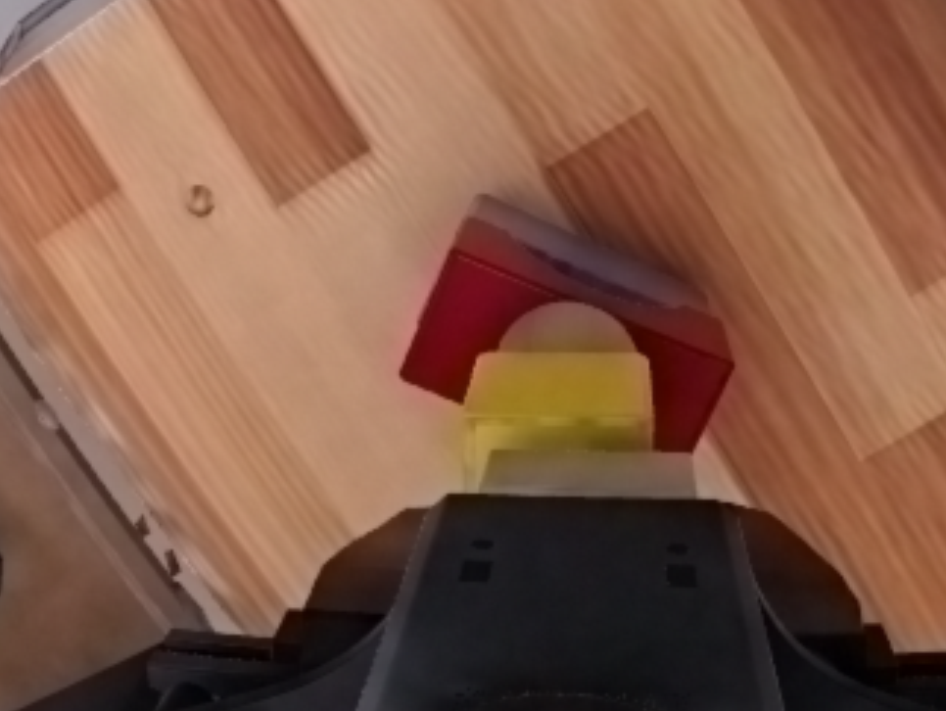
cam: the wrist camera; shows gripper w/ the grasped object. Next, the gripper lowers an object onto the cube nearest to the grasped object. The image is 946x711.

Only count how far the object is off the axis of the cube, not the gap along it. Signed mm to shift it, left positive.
5.2 mm
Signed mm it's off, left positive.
-5.2 mm
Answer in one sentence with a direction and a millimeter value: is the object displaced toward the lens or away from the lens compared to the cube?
It is displaced 3.1 mm away from the lens.
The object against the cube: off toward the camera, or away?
away
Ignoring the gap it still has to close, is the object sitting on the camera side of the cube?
No
